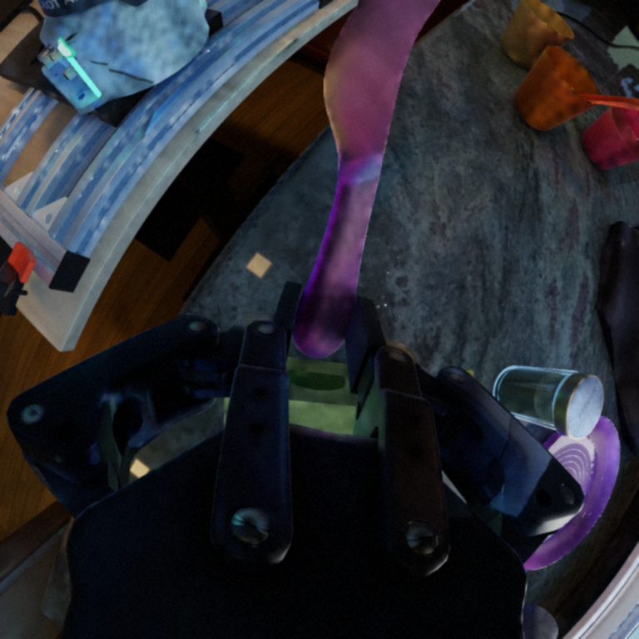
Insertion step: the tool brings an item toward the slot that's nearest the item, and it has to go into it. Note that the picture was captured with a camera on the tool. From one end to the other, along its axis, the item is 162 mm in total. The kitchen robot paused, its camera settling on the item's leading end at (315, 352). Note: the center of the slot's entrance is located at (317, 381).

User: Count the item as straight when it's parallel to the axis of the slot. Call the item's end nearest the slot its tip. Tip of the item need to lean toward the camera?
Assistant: Yes
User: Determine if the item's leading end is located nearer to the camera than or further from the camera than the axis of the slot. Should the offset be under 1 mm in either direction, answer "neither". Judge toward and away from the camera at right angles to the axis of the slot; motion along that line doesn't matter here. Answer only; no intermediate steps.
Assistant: nearer
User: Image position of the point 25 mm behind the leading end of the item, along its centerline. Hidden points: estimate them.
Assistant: (326, 309)
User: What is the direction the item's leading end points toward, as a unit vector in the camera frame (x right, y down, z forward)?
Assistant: [-0.18, 0.77, 0.62]
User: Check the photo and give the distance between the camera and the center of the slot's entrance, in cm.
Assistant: 15.7 cm
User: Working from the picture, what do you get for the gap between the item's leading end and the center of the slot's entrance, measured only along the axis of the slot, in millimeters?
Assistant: 17.0
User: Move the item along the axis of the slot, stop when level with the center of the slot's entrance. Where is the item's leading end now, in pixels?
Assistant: (308, 381)
